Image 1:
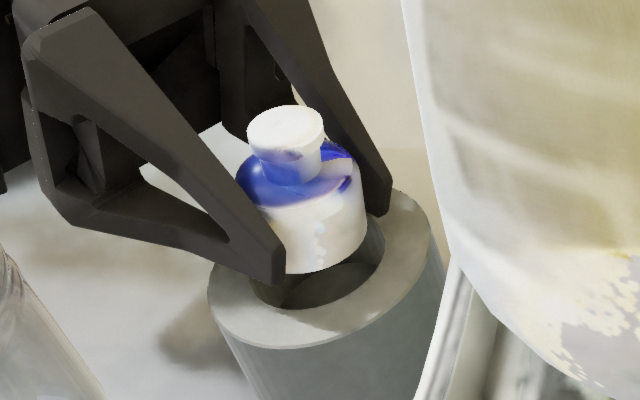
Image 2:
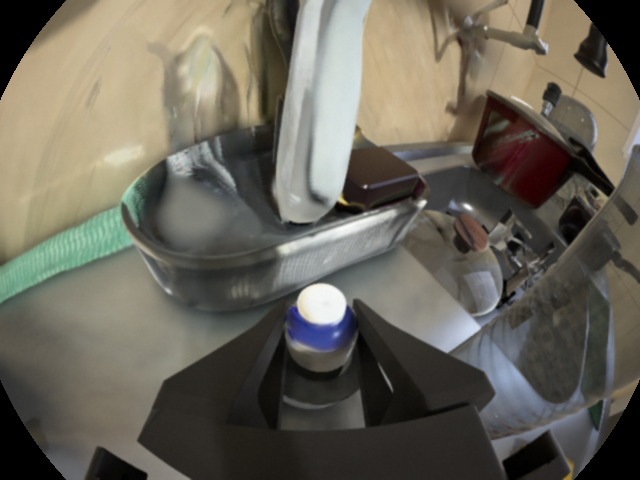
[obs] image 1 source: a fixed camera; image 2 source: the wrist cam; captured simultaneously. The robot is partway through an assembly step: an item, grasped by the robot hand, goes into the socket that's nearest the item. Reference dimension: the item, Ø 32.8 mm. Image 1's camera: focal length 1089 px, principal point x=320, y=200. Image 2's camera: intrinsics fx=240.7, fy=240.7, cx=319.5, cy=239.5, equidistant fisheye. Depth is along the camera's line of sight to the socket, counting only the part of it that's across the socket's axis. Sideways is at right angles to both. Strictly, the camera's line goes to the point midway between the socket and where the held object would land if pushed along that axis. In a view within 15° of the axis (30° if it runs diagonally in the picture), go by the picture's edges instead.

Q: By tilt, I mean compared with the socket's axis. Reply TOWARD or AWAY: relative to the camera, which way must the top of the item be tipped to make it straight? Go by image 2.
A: TOWARD

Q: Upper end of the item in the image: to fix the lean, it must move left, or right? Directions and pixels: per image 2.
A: right
